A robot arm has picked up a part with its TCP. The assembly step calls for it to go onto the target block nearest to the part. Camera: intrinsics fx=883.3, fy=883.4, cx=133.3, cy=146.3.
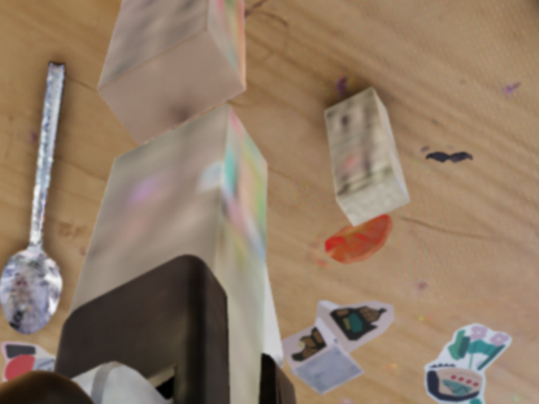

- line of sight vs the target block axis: 28.1°
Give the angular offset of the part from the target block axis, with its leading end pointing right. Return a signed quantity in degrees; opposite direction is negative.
1.2
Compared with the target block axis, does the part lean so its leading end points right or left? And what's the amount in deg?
right, 1.2°
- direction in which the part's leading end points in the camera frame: [0.13, -0.52, 0.85]
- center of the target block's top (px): [170, 90]
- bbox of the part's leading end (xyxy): [113, 101, 268, 214]
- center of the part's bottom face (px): [190, 160]
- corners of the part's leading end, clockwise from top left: [113, 157], [228, 101], [268, 163], [155, 214]
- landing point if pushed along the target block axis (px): [193, 133]
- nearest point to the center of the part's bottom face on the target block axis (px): [166, 116]
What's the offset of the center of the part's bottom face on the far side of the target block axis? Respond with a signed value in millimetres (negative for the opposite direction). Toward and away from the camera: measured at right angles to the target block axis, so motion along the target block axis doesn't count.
8.8
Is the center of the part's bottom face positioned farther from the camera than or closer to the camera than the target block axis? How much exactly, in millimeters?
farther, 8.8 mm
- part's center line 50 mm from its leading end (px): [163, 350]
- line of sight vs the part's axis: 32.2°
